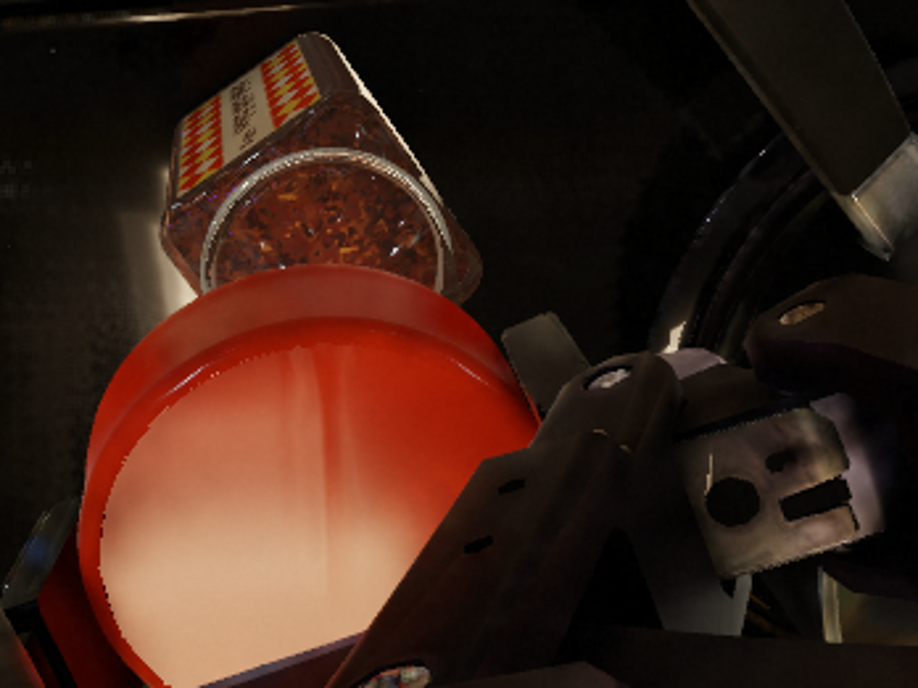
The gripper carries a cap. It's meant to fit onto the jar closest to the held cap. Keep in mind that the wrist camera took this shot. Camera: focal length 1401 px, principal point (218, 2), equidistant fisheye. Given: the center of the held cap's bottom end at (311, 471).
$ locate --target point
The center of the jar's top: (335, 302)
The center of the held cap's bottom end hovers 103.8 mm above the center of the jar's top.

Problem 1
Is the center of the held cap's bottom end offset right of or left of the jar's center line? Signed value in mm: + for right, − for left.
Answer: -9.2
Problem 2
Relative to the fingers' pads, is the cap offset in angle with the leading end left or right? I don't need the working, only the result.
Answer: left
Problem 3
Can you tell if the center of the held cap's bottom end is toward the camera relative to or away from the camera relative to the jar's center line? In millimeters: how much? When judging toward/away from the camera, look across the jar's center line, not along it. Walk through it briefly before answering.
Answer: Leading end at (311, 471), jar at (335, 302)
Gap along the axis ≈ 103.8 mm
Pushed straight on, it lands at (276, 246)
Its miss has a component of 67.1 px toward the camera
Scale that way ≈ 4.78 px/mm
Offset = 67.1 / 4.78 = 14.0 mm
=> toward, 14.0 mm
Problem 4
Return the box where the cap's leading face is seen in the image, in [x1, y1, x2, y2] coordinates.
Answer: [88, 262, 527, 656]
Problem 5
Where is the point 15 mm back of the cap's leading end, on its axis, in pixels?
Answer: (320, 525)
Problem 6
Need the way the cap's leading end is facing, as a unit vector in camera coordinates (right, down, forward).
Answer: [-0.01, -0.11, 0.99]
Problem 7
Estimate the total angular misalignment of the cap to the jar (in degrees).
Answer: 0°
